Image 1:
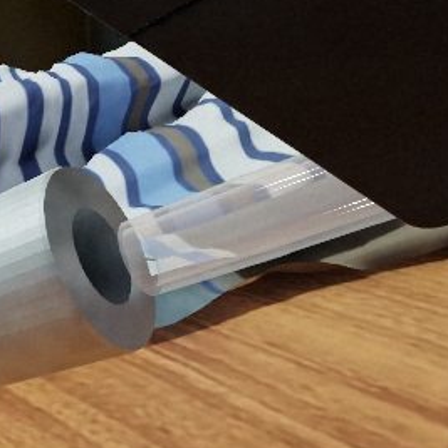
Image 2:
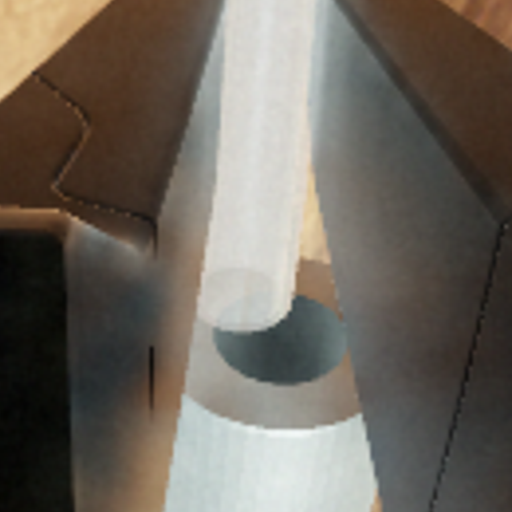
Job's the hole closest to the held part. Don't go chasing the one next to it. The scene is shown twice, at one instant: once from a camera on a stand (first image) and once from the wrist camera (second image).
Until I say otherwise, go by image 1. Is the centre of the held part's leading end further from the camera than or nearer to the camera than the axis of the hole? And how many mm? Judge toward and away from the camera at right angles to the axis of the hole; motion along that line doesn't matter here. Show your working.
Image 1: leading end at (140,258), hole at (102,255)
Image 2: leading end at (239,295), hole at (280,336)
Let g be the gap along the axis, d the offset away from image 1's camera, and s the offset downward in image 1
s ≈ 2.0 mm
In image 1 it looks 4.2 mm out along the axis: 0.91 g + 0.42 d = 4.2
In image 2 it looks -4.7 mm across the axis (right is positive): -0.98 d + 0.18 s = -4.7
Solving: g = 2.2 mm, d = 5.2 mm
=> 5.2 mm further
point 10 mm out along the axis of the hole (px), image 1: (176,228)
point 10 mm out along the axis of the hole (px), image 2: (290,265)
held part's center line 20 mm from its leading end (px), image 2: (255,143)
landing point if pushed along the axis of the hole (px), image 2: (238,311)
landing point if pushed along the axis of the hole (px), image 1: (124,263)
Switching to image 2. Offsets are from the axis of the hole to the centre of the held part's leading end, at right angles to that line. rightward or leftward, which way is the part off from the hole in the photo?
leftward
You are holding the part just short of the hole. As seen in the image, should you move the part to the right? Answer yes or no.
Yes
